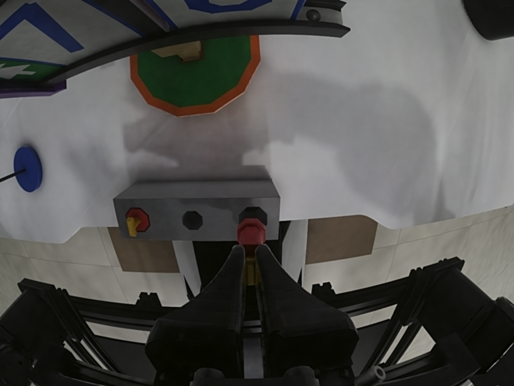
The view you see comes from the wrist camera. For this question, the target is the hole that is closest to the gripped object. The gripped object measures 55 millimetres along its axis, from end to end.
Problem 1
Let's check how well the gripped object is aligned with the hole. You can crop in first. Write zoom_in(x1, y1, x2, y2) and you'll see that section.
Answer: zoom_in(180, 200, 320, 340)
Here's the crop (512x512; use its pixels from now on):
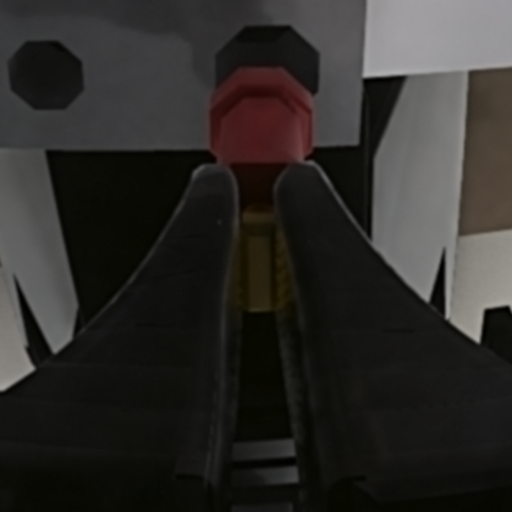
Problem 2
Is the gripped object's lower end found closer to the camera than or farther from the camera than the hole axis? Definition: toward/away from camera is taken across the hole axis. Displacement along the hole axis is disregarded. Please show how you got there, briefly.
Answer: Leading end at x=261, y=111, hole at x=267, y=73
Gap along the axis ≈ 12.6 mm
Pushed straight in, it lands at x=257, y=82
Its miss has a component of 7.4 px farther from the camera
Scale that way ≈ 4.34 px/mm
Offset = 7.4 / 4.34 = 1.7 mm
=> Farther
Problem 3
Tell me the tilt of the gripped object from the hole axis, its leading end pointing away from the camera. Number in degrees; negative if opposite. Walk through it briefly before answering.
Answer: Leading end at x=261, y=111
50 mm back along its center line: x=259, y=254
If it were straight, that would be at x=280, y=278
The difference has a component of 24.9 px closer to the camera
At about 5.44 px/mm, that's 24.9 / 5.44 = 4.6 mm
Its tail end leans asin(4.6 / 50) = 5° that way, so its leading end points farther from the camera
=> 5
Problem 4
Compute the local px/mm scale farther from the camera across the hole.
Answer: 4.4
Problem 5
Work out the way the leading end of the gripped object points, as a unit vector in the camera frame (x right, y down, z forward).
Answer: [-0.02, -0.25, 0.97]
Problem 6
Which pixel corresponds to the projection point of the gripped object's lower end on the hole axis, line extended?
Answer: x=271, y=102
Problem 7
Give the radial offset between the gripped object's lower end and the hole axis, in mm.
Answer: 2.8 mm
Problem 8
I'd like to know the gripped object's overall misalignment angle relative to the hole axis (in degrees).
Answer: 6°
